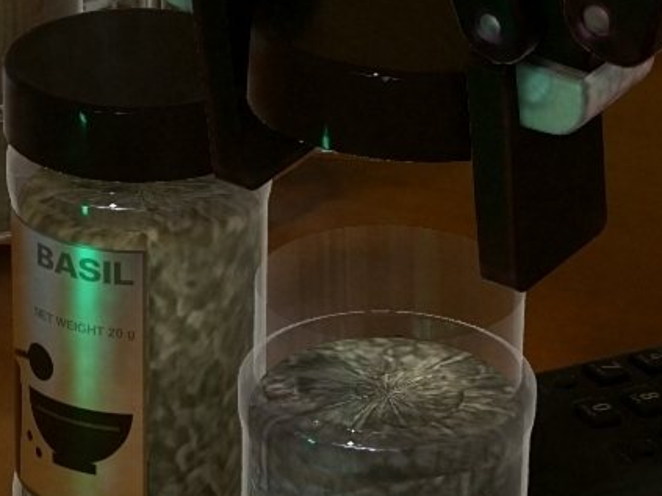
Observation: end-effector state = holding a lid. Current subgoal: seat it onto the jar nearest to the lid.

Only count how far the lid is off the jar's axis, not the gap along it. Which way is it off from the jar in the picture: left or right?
Right

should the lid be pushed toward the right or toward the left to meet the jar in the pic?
toward the left

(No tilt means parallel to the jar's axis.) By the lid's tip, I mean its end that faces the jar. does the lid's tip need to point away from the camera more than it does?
yes

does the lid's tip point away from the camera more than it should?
no

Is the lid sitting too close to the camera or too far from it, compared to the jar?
Too close

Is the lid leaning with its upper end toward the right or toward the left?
Its upper end is leaning toward the right.

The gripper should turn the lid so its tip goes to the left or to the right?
So the tip goes to the right.
